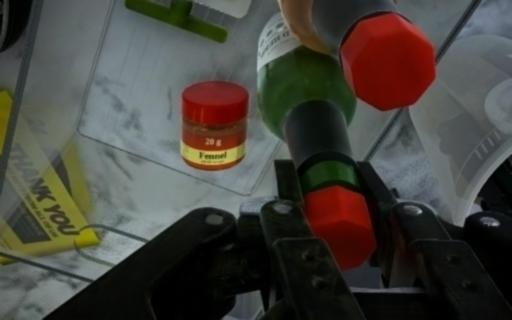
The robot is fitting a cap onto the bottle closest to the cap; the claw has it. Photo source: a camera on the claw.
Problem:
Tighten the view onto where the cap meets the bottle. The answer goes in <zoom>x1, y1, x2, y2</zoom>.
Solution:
<zoom>250, 150, 370, 270</zoom>
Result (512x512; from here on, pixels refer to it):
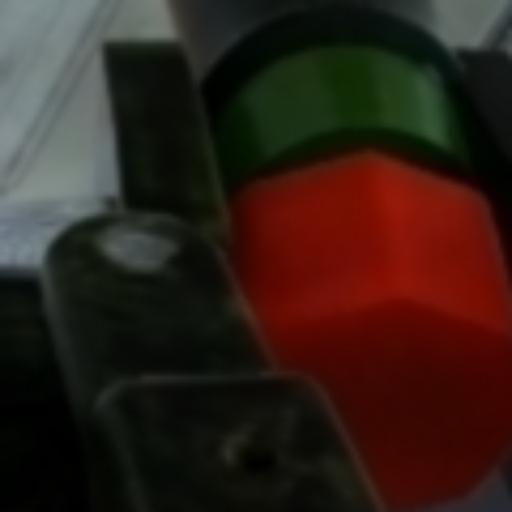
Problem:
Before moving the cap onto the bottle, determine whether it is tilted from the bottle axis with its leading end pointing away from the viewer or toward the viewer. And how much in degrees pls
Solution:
5° toward
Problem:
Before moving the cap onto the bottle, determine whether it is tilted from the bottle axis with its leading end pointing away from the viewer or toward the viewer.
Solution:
toward
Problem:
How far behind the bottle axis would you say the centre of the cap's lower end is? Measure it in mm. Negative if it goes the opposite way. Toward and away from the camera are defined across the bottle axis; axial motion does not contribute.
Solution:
0.5
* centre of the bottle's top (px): (355, 234)
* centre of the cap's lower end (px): (345, 276)
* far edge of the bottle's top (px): (378, 331)
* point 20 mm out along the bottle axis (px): (399, 411)
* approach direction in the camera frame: [0.00, -0.52, 0.85]
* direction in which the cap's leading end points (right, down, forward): [-0.02, -0.59, 0.81]
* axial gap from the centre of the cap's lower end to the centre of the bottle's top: 4.1 mm
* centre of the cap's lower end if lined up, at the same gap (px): (363, 267)
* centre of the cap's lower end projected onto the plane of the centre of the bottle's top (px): (337, 243)
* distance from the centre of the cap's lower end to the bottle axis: 1.6 mm
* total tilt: 5°
